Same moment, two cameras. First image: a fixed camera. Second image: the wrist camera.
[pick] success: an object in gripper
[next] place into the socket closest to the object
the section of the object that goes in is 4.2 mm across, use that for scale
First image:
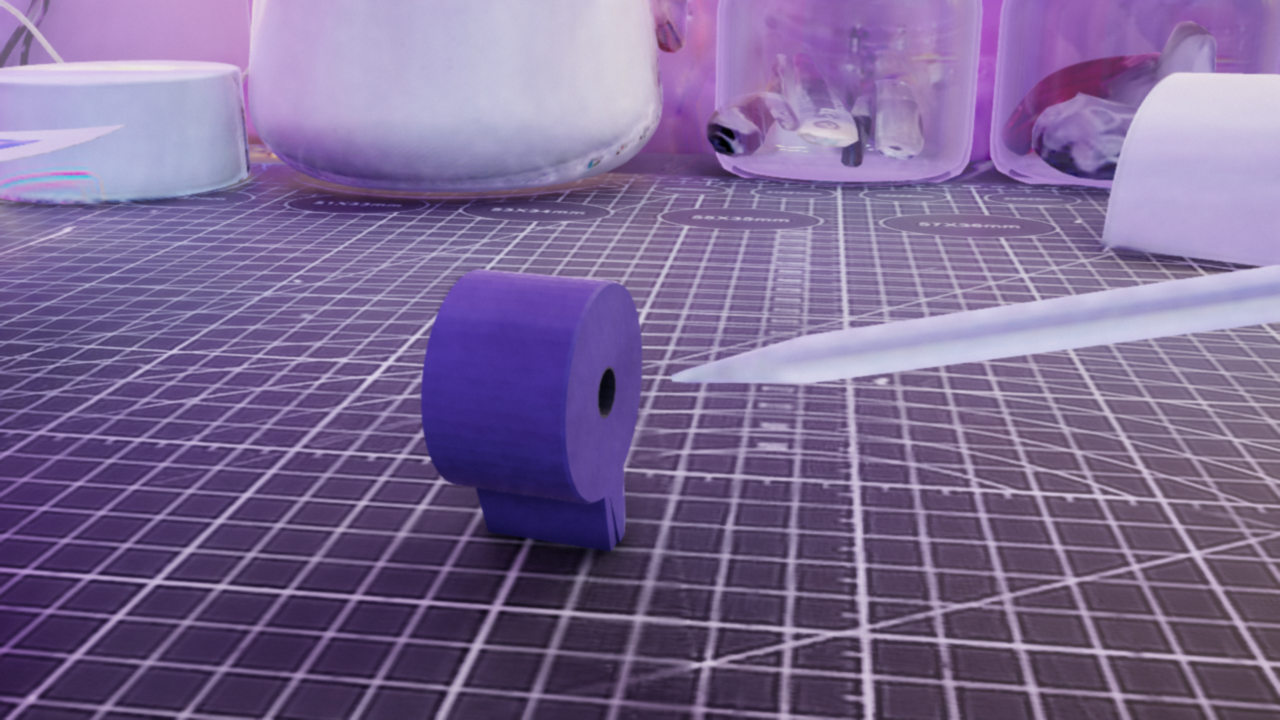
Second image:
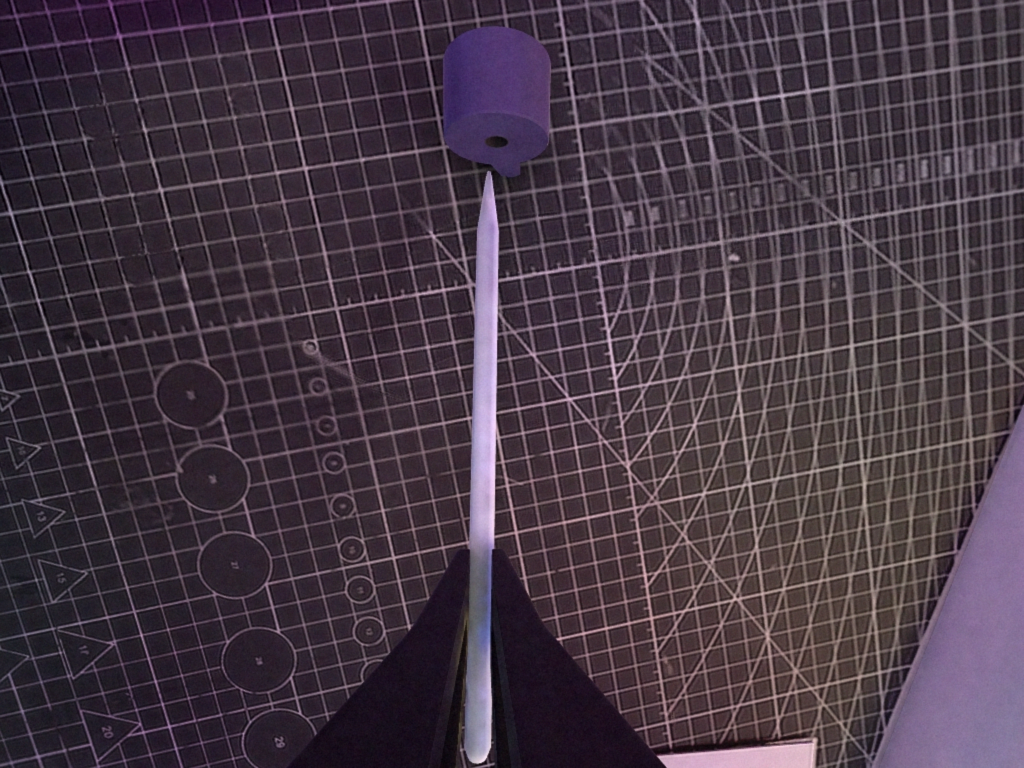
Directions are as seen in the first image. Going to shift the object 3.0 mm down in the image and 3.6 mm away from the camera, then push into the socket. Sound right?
No. Tilt the object's back end 13 deg down in the image and 6 deg away from the camera, pivoting on its leading end. Then make that move, and guide it straight in.
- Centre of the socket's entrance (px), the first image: (607, 392)
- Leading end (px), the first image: (672, 378)
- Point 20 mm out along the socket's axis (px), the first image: (744, 408)
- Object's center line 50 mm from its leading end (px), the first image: (1054, 325)
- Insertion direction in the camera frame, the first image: [-0.95, -0.10, 0.31]
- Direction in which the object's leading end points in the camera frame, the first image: [-0.91, 0.13, 0.39]
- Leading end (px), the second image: (489, 172)
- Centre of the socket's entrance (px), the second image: (496, 142)
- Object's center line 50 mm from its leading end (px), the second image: (486, 336)
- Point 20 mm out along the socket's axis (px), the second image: (496, 210)
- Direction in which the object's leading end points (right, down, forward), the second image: [0.01, -0.99, 0.15]
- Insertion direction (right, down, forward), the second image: [0.01, -0.99, -0.10]
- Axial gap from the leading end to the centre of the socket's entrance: 10.4 mm
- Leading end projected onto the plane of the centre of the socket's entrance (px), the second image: (489, 134)
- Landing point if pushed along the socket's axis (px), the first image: (600, 370)
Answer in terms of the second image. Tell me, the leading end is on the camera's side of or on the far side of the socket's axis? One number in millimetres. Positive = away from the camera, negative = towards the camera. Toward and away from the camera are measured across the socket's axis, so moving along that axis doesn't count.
-4.1
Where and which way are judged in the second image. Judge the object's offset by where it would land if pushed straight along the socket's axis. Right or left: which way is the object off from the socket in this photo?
It's off to the left.
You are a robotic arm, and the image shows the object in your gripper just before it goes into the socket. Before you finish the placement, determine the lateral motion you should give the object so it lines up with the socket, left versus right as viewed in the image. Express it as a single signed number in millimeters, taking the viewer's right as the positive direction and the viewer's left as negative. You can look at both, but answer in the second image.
+2.2 mm
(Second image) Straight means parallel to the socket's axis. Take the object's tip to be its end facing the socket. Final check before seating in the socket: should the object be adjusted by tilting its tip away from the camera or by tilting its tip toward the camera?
It should be adjusted by tilting its tip 14° toward the camera.
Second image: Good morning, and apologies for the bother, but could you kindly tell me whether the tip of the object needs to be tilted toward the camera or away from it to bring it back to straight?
Toward
